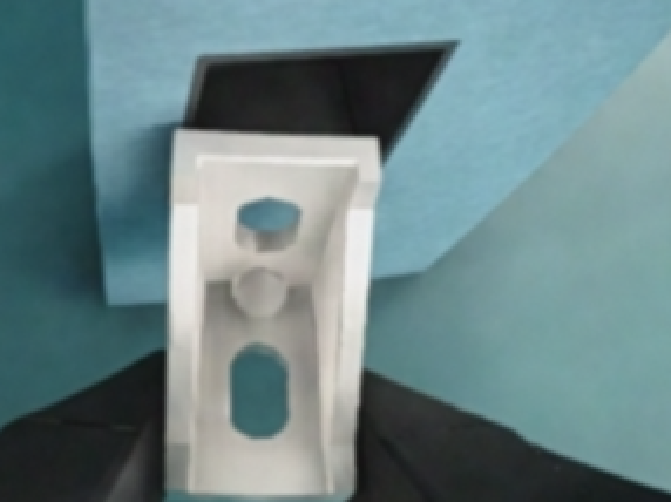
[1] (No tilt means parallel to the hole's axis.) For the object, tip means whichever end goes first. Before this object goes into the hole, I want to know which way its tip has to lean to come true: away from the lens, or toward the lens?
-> Toward the lens

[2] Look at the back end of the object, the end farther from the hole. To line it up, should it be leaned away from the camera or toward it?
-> Away

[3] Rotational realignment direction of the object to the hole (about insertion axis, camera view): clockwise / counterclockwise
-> clockwise

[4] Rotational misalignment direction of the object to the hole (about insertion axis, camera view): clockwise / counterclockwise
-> counterclockwise

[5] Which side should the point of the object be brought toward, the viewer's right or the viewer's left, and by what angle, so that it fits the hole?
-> The viewer's left, 6.8°

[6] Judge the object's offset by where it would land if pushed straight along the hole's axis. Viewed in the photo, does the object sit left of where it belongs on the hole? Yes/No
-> Yes

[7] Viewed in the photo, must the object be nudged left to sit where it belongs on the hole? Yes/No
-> No

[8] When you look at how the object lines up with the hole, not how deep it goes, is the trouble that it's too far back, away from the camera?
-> Yes
